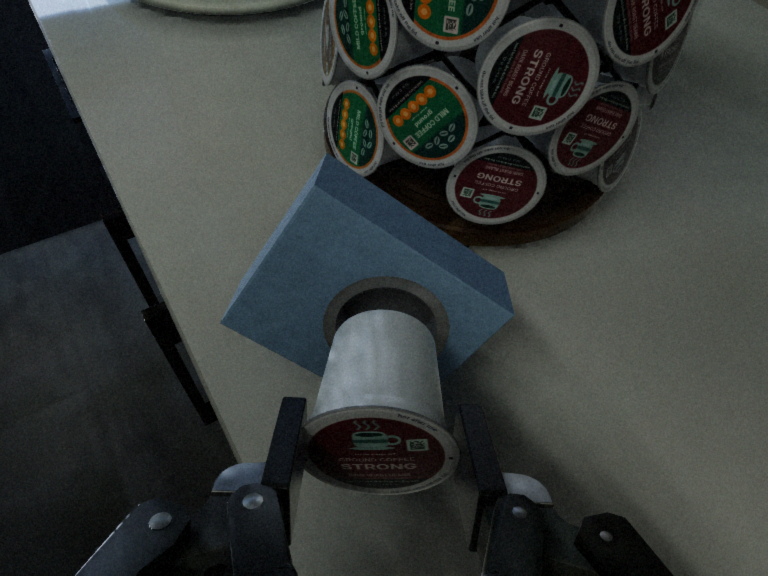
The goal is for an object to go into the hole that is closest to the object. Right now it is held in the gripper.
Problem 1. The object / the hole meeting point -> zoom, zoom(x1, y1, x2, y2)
zoom(240, 190, 530, 480)
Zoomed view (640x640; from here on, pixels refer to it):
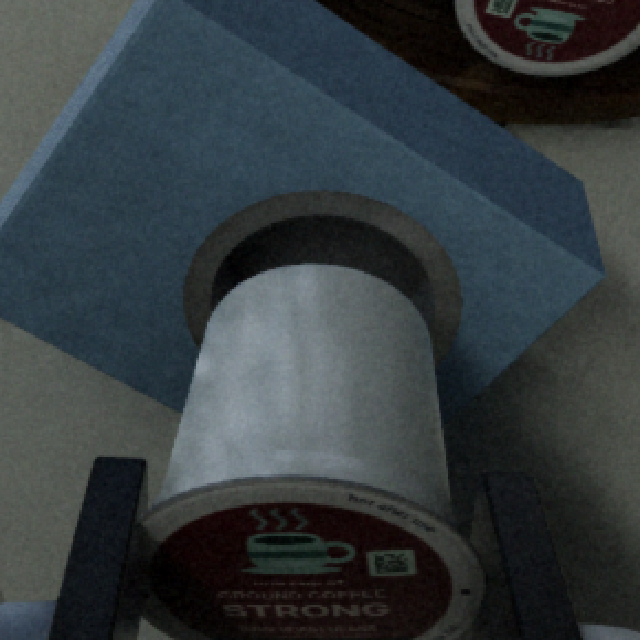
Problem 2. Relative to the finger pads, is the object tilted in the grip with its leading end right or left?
right
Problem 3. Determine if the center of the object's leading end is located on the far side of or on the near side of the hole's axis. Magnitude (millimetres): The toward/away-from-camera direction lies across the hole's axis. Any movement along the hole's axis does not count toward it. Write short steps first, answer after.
Leading end at [318, 337], hole at [322, 308]
Gap along the axis ≈ 15.7 mm
Pushed straight in, it lands at [323, 279]
Its miss has a component of 29.3 px to the near side
Scale that way ≈ 4.53 px/mm
Offset = 29.3 / 4.53 = 6.5 mm
=> near side, 6.5 mm
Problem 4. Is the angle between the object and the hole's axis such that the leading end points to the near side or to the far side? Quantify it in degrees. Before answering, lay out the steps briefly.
Leading end at [318, 337]
30 mm back along its center line: [306, 496]
If it were straight, that would be at [308, 473]
The difference has a component of 24.5 px to the far side
At about 4.91 px/mm, that's 24.5 / 4.91 = 5.0 mm
Its back end leans asin(5.0 / 30) = 10° that way, so its leading end points to the near side
=> near side, 10°
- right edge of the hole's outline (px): [435, 317]
